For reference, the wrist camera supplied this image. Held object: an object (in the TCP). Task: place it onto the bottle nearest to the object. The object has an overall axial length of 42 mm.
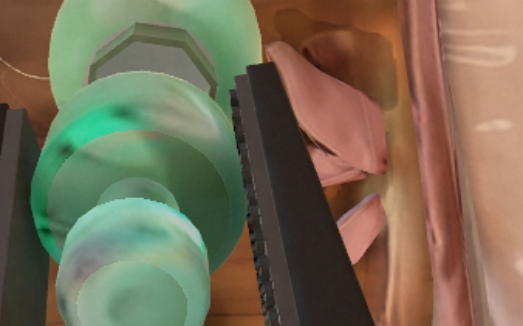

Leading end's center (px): [140, 162]
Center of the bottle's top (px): [149, 100]
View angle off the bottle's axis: 15 degrees
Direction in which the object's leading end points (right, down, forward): [0.08, -0.42, 0.91]
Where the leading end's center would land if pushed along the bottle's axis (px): [146, 115]
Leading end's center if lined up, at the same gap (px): [143, 145]

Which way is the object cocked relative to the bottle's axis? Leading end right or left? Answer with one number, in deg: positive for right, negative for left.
-2

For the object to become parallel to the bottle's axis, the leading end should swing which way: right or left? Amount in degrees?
Right, 2 degrees

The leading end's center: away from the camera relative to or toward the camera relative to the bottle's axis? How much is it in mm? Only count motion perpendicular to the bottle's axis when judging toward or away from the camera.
Away, 3.3 mm

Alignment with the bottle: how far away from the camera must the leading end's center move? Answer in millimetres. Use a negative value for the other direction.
-3.3

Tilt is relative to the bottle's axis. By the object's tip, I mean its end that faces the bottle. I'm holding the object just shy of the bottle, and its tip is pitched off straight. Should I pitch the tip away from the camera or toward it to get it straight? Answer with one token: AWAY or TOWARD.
AWAY
